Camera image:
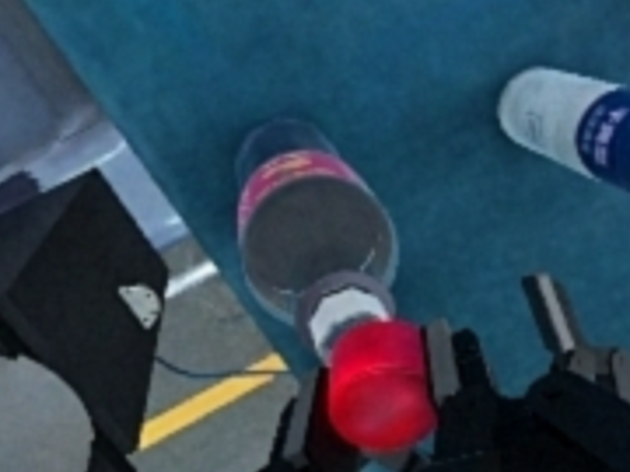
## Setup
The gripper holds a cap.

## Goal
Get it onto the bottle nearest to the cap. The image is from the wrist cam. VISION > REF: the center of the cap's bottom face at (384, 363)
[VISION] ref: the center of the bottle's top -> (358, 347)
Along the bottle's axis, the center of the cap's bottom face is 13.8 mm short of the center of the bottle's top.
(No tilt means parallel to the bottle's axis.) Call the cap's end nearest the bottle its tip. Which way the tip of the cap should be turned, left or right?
It should be turned to the left.
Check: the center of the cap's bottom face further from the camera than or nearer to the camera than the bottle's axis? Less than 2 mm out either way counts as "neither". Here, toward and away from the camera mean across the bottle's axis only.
neither
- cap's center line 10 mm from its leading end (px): (385, 387)
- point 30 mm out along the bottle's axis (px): (380, 405)
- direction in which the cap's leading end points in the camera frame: [-0.07, -0.51, 0.86]
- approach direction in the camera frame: [-0.26, -0.37, 0.89]
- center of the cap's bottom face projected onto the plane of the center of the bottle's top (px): (373, 339)
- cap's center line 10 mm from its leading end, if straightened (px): (392, 382)
